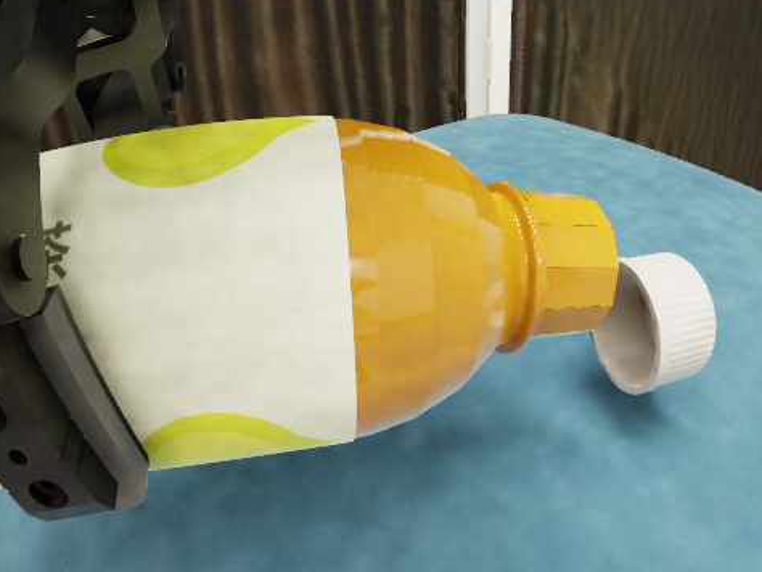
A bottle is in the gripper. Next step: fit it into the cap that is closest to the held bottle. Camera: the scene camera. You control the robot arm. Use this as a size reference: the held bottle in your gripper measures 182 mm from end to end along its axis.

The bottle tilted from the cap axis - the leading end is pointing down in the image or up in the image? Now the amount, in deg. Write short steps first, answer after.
Leading end at [575, 264]
50 mm back along its center line: [375, 274]
If it were straight, that would be at [375, 303]
The difference has a component of 24.9 px up in the image
At about 4.52 px/mm, that's 24.9 / 4.52 = 5.5 mm
Its tail end leans asin(5.5 / 50) = 6° that way, so its leading end points down in the image
Answer: Down, 6°

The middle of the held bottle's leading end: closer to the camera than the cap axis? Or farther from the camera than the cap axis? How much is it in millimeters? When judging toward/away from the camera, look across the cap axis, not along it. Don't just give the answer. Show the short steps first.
Leading end at [575, 264], cap at [619, 327]
Gap along the axis ≈ 17.9 mm
Pushed straight in, it lands at [633, 255]
Its miss has a component of 29.0 px closer to the camera
Scale that way ≈ 1.84 px/mm
Offset = 29.0 / 1.84 = 15.8 mm
Answer: Closer, 15.8 mm

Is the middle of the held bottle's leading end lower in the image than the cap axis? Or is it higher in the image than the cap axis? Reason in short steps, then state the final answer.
Leading end at [575, 264], cap at [619, 327]
Gap along the axis ≈ 17.9 mm
Pushed straight in, it lands at [633, 255]
Its miss has a component of 68.5 px up in the image
Scale that way ≈ 3.54 px/mm
Offset = 68.5 / 3.54 = 19.4 mm
Answer: Higher

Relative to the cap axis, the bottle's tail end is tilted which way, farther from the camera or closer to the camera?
Closer

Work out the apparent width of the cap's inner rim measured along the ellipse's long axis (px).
123 px

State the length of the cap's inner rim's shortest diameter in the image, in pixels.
62 px

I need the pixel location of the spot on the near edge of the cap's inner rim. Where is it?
[654, 325]

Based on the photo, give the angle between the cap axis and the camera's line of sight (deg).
60°
